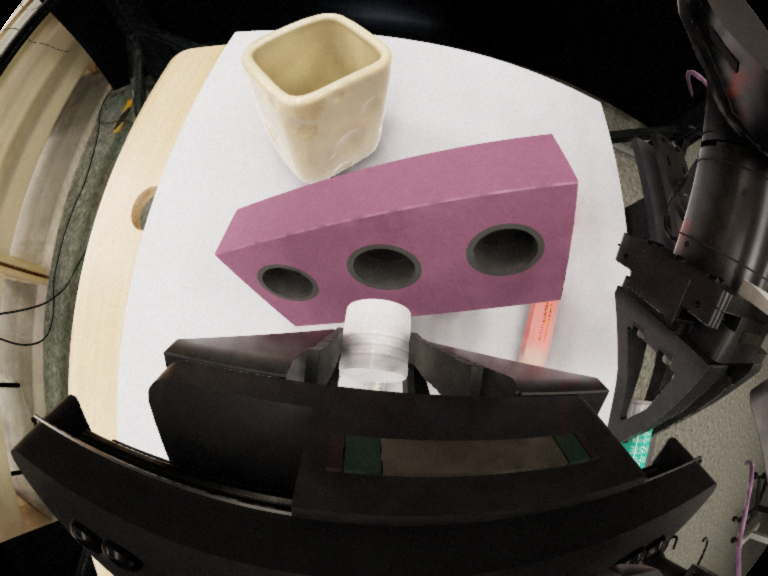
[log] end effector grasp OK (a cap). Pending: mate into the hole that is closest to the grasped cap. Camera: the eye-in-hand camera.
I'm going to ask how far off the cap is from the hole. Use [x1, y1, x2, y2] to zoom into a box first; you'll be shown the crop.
[280, 210, 460, 390]
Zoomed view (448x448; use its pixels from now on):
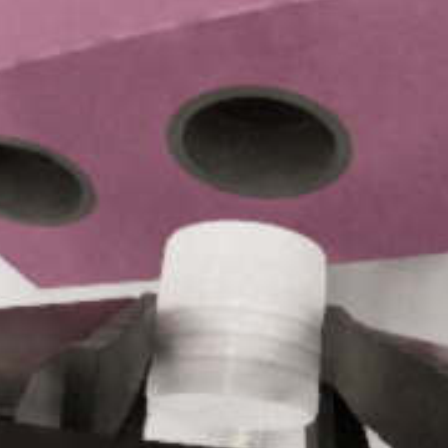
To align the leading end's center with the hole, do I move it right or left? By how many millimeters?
0.2 mm right
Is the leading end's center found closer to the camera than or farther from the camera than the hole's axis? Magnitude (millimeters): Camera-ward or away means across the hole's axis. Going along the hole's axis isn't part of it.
0.8 mm farther
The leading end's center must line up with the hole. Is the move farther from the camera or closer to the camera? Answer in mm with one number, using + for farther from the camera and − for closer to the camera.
-0.8
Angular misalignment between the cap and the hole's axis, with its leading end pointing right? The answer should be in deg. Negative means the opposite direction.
-1
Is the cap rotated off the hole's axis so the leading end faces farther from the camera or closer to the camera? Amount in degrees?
6 degrees closer
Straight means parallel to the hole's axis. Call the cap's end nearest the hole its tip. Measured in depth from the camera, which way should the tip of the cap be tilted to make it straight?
Away from the camera
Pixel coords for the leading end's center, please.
(245, 255)
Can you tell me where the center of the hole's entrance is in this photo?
(259, 147)
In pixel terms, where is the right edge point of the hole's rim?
(336, 156)
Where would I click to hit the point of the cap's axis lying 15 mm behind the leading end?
(236, 347)
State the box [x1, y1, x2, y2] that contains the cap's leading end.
[166, 220, 325, 284]
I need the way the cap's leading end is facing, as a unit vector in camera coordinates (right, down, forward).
[0.08, -0.88, 0.46]
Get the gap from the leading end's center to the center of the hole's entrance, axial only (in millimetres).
20.5
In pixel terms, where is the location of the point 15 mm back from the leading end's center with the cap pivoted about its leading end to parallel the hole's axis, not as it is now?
(235, 343)
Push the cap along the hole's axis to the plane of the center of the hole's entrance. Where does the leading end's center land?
(257, 150)
